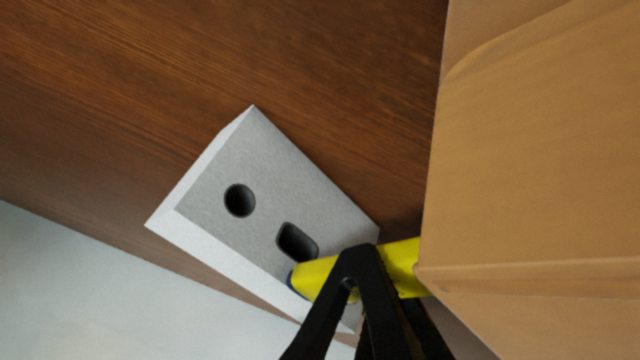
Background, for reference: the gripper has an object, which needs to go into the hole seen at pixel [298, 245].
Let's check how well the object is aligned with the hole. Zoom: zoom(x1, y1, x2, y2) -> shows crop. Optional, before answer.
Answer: zoom(190, 130, 420, 360)
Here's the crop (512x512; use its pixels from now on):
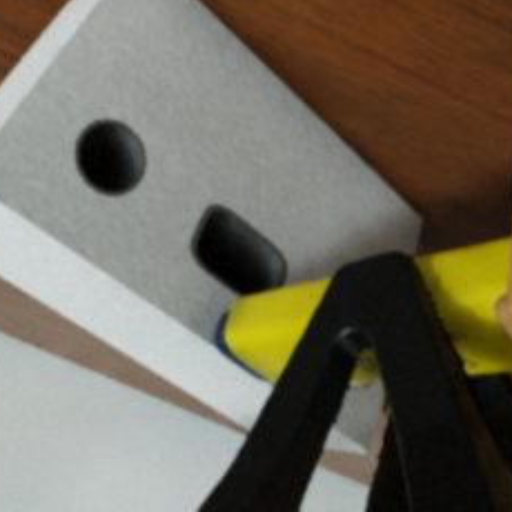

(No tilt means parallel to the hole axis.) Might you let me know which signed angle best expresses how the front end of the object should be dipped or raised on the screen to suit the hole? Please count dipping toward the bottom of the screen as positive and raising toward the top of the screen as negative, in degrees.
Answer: -4.0°

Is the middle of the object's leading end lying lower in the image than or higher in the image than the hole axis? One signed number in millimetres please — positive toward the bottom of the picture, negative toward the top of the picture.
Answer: 19.5

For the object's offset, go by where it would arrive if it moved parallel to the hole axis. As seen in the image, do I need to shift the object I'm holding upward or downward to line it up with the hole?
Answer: upward

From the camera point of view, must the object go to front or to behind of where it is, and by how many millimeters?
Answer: To behind, 5.8 mm

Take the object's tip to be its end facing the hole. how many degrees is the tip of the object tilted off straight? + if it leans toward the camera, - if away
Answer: +5.6°

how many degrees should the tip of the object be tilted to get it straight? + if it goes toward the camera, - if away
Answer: -5.6°

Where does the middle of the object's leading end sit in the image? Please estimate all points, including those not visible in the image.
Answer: [242, 347]

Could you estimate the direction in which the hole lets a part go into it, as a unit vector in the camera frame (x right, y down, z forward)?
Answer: [-0.69, 0.26, 0.68]

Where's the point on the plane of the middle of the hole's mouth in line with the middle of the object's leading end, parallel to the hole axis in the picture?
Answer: [229, 347]

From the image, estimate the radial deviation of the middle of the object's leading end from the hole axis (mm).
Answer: 20.4 mm
